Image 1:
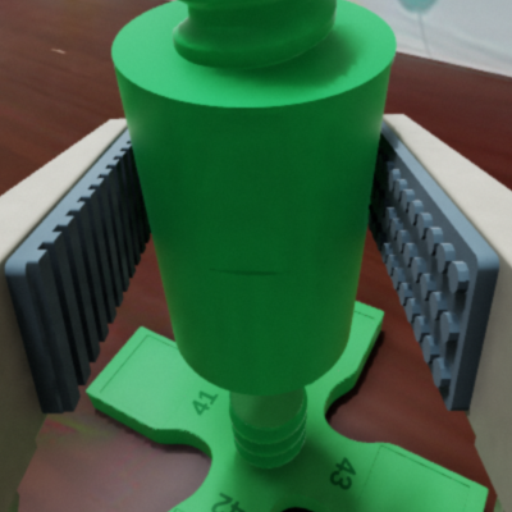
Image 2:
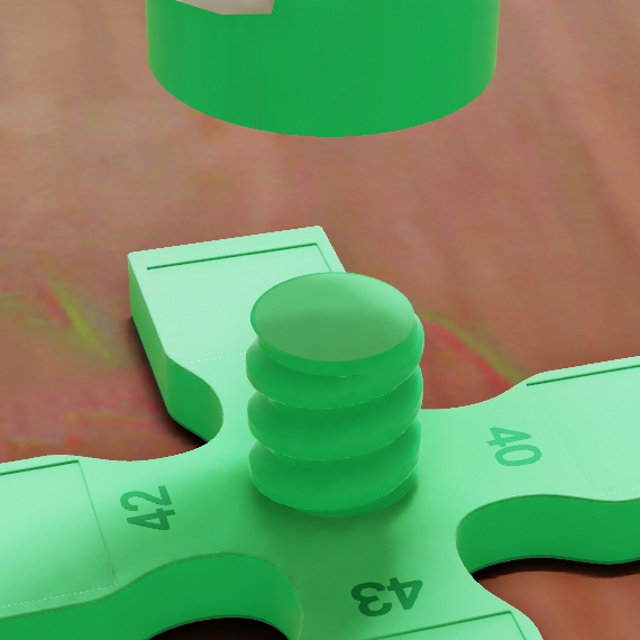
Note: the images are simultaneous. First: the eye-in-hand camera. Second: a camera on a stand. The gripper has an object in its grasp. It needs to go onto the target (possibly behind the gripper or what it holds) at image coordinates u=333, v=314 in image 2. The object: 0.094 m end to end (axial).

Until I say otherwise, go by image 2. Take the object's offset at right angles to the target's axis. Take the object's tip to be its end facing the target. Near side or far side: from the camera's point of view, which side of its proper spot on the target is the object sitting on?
Near side
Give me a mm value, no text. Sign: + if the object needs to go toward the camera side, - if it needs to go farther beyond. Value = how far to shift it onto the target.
-1.5
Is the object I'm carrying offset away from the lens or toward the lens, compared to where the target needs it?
It's offset toward the lens.
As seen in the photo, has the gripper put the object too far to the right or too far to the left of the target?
It has put it too far to the left.
